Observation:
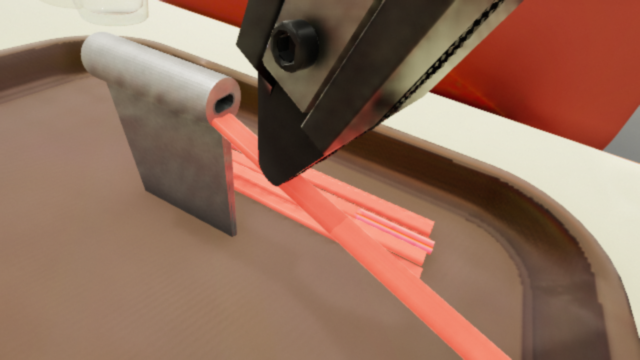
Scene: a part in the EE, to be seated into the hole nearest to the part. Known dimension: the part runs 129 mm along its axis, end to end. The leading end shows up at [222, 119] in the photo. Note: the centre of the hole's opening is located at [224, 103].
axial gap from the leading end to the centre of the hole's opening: 1.6 mm

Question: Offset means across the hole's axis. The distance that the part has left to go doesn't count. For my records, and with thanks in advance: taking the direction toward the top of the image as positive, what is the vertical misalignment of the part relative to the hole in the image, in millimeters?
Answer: -4.3 mm

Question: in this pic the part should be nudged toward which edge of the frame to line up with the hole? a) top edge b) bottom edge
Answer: a

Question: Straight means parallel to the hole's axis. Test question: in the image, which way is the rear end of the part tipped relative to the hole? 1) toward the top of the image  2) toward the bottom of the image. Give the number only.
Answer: 2

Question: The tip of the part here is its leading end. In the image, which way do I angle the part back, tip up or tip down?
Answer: Tip down
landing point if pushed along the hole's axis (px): [217, 117]
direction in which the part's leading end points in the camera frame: [-0.71, -0.61, 0.34]
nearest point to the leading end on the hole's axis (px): [229, 105]
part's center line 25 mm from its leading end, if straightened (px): [302, 153]

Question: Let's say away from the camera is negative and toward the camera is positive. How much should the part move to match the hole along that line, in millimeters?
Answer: -0.7 mm

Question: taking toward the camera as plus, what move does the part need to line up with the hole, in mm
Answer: -0.7 mm

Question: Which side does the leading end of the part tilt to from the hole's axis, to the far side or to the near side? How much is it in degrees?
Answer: 6 deg to the far side

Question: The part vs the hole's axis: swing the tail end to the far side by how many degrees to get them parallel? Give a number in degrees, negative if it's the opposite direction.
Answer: +6
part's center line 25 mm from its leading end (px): [285, 176]
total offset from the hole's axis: 4.3 mm
